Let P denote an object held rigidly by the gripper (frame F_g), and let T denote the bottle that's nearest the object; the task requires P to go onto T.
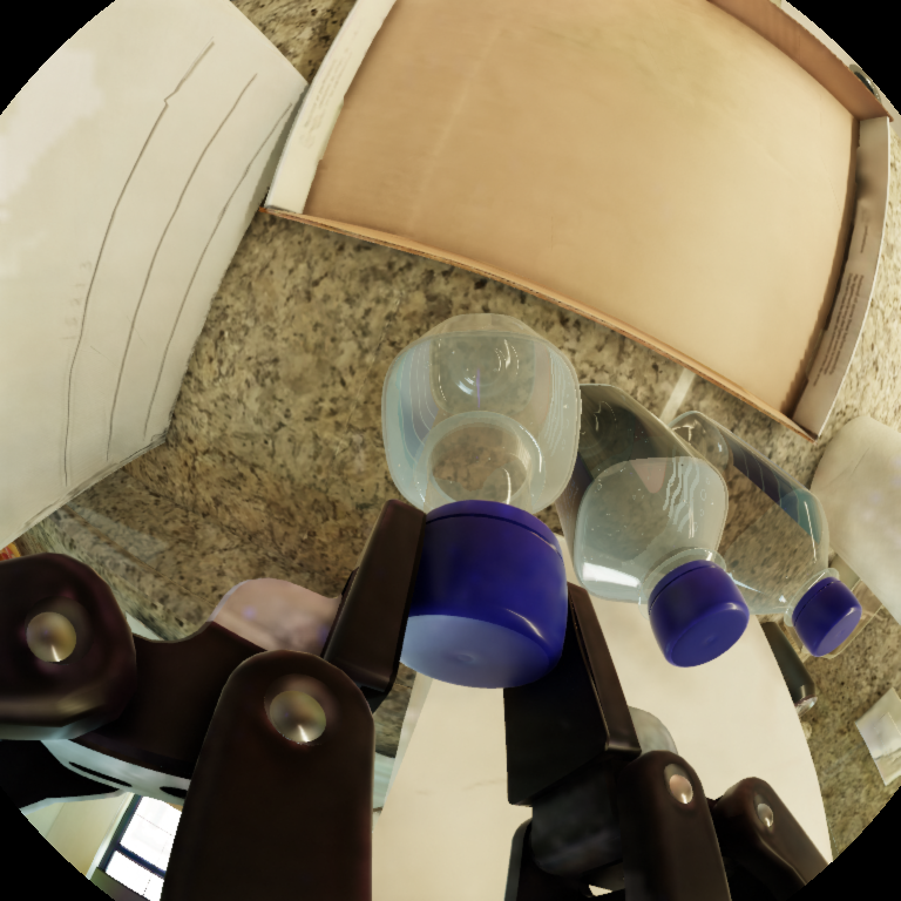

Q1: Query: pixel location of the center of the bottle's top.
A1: (477, 515)
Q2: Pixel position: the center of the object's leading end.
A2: (485, 554)
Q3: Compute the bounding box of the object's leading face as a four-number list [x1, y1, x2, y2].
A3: [411, 496, 562, 597]
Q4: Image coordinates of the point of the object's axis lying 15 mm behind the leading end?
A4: (472, 622)
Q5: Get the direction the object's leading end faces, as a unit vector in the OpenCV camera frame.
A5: [0.20, -0.56, 0.80]
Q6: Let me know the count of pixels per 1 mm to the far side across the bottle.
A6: 4.1
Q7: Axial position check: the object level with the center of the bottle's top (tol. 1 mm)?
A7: No
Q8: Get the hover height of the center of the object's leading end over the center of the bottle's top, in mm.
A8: 10
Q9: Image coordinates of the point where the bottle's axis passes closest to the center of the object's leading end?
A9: (476, 544)
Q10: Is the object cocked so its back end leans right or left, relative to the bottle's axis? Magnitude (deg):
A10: 7.3° left
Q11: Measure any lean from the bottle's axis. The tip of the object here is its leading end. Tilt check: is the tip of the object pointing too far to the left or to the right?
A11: right
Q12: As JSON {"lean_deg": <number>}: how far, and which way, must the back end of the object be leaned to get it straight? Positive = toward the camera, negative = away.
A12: {"lean_deg": 11.7}
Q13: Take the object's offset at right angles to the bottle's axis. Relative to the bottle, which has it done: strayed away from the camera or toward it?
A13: away
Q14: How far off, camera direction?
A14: 2 mm too far from the camera.
